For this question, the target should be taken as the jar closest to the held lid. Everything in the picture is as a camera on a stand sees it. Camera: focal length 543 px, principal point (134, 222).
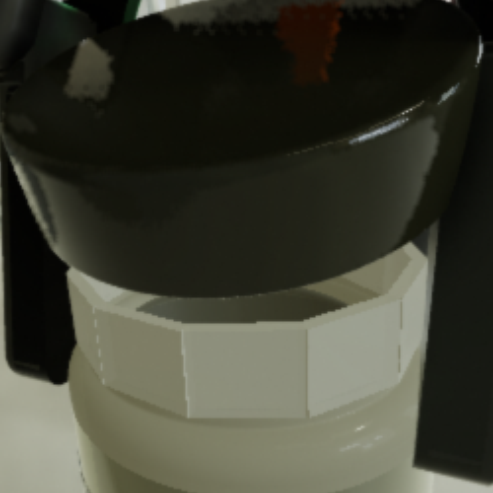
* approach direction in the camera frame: [0.10, 0.95, 0.29]

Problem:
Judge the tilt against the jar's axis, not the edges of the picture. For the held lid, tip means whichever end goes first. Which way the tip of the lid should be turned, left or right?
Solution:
It should be turned to the left.

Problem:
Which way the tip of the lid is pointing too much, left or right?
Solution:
It points too much to the right.
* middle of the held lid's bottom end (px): (231, 157)

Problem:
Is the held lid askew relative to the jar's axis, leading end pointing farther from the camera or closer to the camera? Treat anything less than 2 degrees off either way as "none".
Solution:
farther

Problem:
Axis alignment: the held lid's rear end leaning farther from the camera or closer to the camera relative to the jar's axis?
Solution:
closer
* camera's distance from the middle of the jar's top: 6.3 cm
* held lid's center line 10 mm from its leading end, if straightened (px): (226, 63)
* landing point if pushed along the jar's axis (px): (235, 248)
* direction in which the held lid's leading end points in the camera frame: [0.23, 0.80, 0.56]
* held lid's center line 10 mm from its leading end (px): (218, 70)
